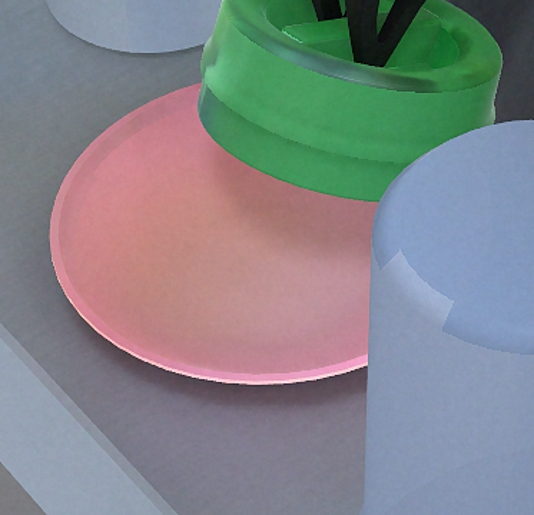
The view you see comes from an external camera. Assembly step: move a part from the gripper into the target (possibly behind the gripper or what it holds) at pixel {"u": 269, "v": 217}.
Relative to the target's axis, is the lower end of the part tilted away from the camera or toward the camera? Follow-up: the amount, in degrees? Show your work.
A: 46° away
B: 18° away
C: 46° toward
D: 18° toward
If it were straight, the part would be seen about 48° from end-on
It's seen about 66° from end-on
Its top leans 66 - 48 = 18° away from the camera, so its lower end points toward the camera
=> D
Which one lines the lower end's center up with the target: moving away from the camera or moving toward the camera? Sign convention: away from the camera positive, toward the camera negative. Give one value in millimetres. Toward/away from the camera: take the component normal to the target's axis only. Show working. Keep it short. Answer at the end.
Lower end at [335, 135], target at [269, 217]
Gap along the axis ≈ 30.1 mm
Pushed straight in, it lands at [337, 185]
Its miss has a component of 28.3 px away from the camera
Scale that way ≈ 1.55 px/mm
Offset = 28.3 / 1.55 = 18.3 mm
=> -18.3
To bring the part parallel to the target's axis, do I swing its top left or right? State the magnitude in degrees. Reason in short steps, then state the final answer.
Lower end at [335, 135]
30 mm back along its center line: [351, 74]
If it were straight, that would be at [333, 84]
The difference has a component of 18.9 px right
At about 2.32 px/mm, that's 18.9 / 2.32 = 8.1 mm
Its top leans asin(8.1 / 30) = 16° that way, so its lower end points left
=> Left, 16°
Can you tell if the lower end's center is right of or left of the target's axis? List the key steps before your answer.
Lower end at [335, 135], target at [269, 217]
Gap along the axis ≈ 30.1 mm
Pushed straight in, it lands at [337, 185]
Its miss has a component of 70.1 px right
Scale that way ≈ 2.25 px/mm
Offset = 70.1 / 2.25 = 31.2 mm
=> Right
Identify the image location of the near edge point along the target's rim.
[276, 373]
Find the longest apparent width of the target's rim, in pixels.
423 px
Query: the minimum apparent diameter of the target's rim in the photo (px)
293 px
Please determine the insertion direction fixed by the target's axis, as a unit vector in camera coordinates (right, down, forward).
[0.10, 0.71, 0.70]
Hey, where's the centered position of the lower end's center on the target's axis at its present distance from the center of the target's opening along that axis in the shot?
[265, 168]
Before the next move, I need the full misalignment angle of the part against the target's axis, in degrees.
23°
